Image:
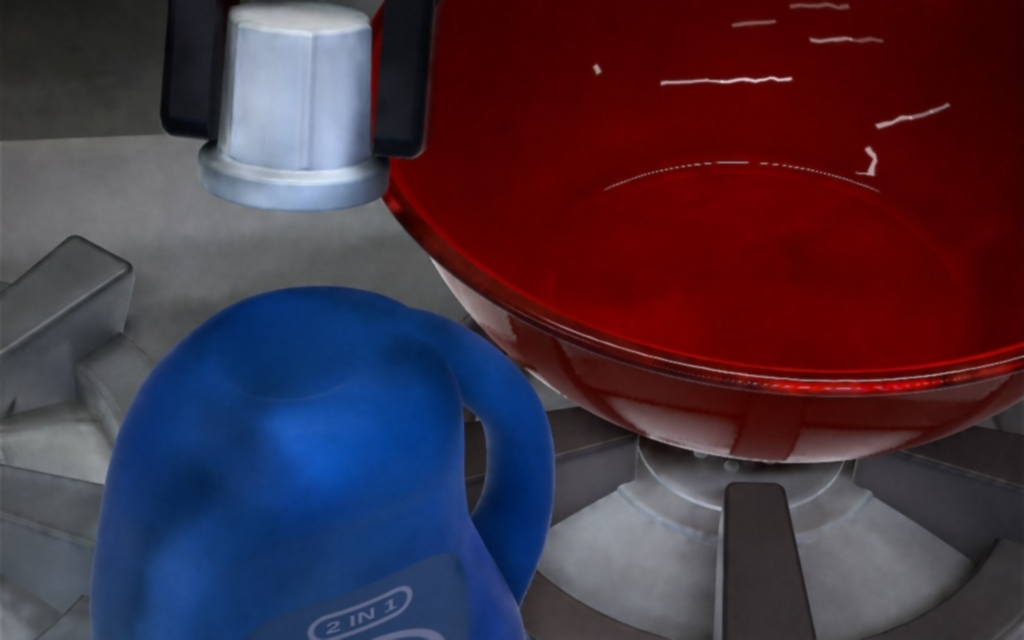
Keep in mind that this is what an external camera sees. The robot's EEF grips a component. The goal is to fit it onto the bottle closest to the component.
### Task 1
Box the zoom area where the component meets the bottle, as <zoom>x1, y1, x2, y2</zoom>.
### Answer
<zoom>20, 0, 640, 620</zoom>
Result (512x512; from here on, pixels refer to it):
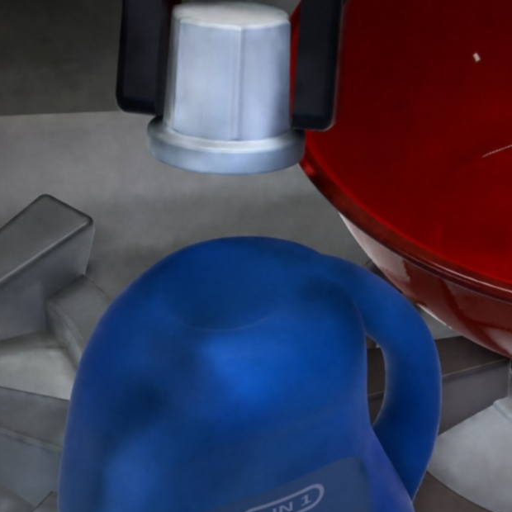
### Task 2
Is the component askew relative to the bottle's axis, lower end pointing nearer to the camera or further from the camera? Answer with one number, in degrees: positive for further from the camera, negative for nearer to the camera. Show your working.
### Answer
If it were straight, the component would be seen about 52° from end-on
It's seen about 73° from end-on
Its tail end leans 73 - 52 = 21° further from the camera, so its lower end points nearer to the camera
=> -21
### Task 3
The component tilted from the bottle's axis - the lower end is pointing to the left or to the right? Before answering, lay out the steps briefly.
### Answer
Lower end at (226, 152)
20 mm back along its center line: (230, 34)
If it were straight, that would be at (221, 53)
The difference has a component of 10.2 px to the right
At about 6.24 px/mm, that's 10.2 / 6.24 = 1.6 mm
Its tail end leans asin(1.6 / 20) = 5° that way, so its lower end points to the left
=> Left
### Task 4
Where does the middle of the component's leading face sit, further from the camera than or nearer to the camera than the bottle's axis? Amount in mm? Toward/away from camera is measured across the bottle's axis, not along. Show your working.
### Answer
Lower end at (226, 152), bottle at (224, 283)
Gap along the axis ≈ 24.7 mm
Pushed straight on, it lands at (231, 263)
Its miss has a component of 19.6 px further from the camera
Scale that way ≈ 3.83 px/mm
Offset = 19.6 / 3.83 = 5.1 mm
=> 5.1 mm further
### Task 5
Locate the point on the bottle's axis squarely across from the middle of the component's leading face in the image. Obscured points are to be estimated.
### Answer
(218, 172)
